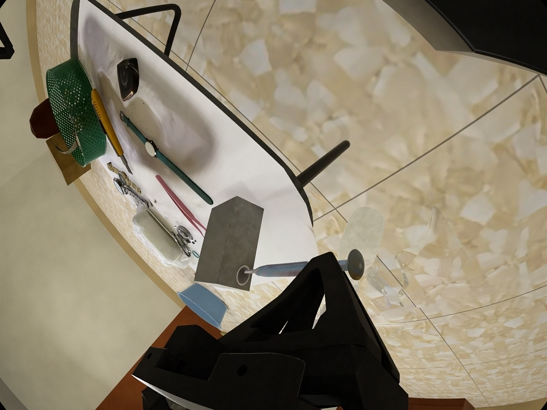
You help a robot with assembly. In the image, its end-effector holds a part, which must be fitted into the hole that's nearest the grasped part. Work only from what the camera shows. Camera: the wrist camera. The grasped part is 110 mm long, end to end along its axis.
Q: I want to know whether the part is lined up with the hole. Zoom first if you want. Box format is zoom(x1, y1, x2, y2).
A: zoom(200, 220, 300, 320)
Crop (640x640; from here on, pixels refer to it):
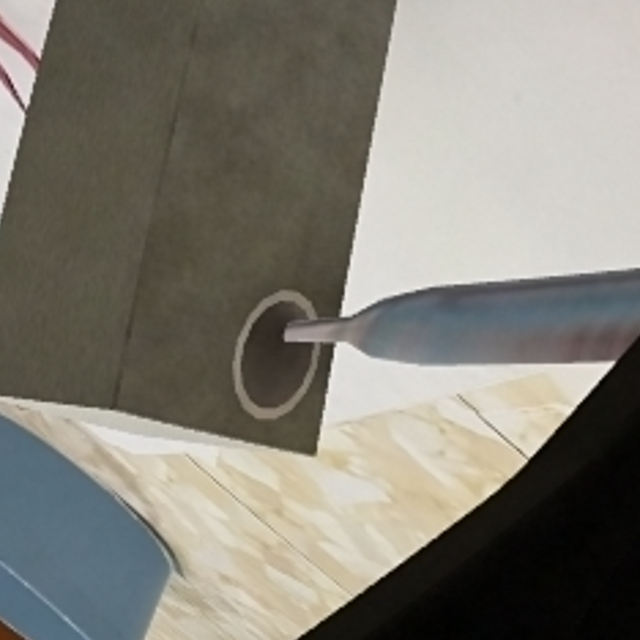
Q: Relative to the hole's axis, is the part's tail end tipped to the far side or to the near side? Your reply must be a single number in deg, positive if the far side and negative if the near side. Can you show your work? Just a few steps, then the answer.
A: Leading end at (287, 331)
50 mm back along its center line: (533, 324)
If it were straight, that would be at (540, 326)
The difference has a component of 7.0 px to the near side
At about 6.71 px/mm, that's 7.0 / 6.71 = 1.0 mm
Its tail end leans asin(1.0 / 50) = 1° that way, so its leading end points to the far side
=> -1
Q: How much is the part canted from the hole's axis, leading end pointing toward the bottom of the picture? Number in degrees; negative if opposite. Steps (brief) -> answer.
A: Leading end at (287, 331)
50 mm back along its center line: (533, 324)
If it were straight, that would be at (540, 326)
The difference has a component of 1.5 px toward the top of the picture
At about 9.04 px/mm, that's 1.5 / 9.04 = 0.2 mm
Its tail end leans asin(0.2 / 50) = 0° that way
=> 0
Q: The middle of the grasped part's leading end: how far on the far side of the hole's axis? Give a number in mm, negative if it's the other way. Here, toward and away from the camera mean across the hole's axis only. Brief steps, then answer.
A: Leading end at (287, 331), hole at (277, 354)
Gap along the axis ≈ 0.2 mm
Pushed straight in, it lands at (286, 331)
Its miss has a component of 9.4 px to the far side
Scale that way ≈ 6.19 px/mm
Offset = 9.4 / 6.19 = 1.5 mm
=> 1.5
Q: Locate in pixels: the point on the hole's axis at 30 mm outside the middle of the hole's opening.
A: (415, 356)
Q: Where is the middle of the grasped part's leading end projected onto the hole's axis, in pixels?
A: (278, 354)
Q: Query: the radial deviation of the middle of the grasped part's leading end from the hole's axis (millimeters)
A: 3.5 mm
